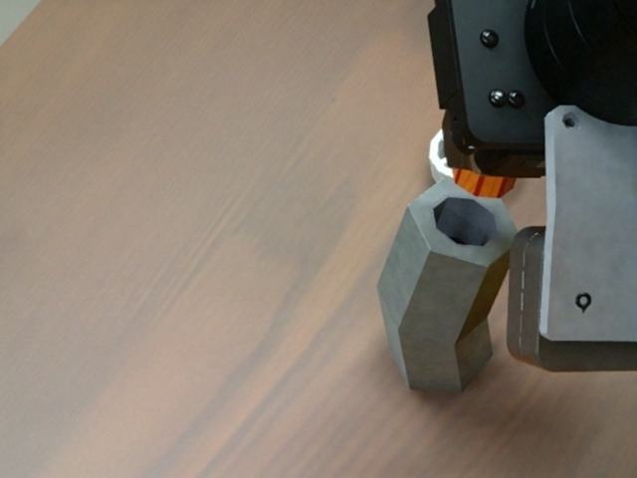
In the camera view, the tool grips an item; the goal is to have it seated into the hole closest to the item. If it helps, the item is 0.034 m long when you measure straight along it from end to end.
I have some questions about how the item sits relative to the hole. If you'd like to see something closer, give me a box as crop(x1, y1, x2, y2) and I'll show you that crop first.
crop(400, 100, 550, 250)
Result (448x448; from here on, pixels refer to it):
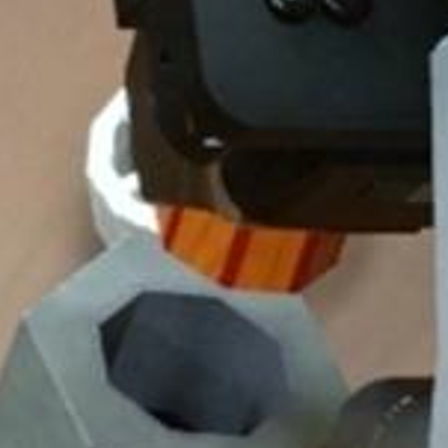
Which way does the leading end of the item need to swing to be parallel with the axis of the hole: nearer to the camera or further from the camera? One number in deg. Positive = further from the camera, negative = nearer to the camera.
5.7
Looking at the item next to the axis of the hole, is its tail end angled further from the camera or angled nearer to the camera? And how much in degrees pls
further, 5.7 degrees
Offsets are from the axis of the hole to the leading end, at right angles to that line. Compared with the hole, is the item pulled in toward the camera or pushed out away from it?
Pushed out
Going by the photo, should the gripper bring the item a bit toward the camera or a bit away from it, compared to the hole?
A bit toward the camera, 1.9 mm.
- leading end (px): [242, 235]
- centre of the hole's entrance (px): [194, 362]
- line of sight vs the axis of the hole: 46.7 degrees
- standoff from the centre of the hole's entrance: 19.9 mm
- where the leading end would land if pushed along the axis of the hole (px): [194, 350]
